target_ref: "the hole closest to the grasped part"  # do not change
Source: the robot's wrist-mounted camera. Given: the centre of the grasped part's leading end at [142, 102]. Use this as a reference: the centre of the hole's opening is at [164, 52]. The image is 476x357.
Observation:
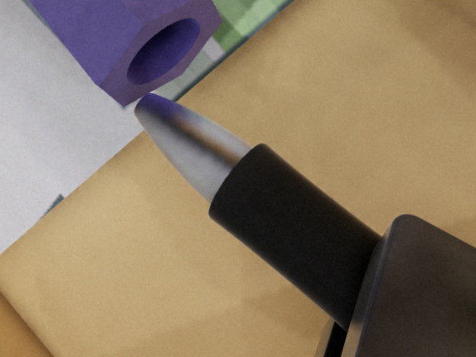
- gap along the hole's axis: 3 mm
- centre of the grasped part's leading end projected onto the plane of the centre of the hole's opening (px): [128, 85]
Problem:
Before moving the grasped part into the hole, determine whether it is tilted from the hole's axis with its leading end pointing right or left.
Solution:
left
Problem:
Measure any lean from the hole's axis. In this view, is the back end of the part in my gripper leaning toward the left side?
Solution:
No
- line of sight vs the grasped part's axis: 69.4 degrees
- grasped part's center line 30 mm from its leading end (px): [318, 245]
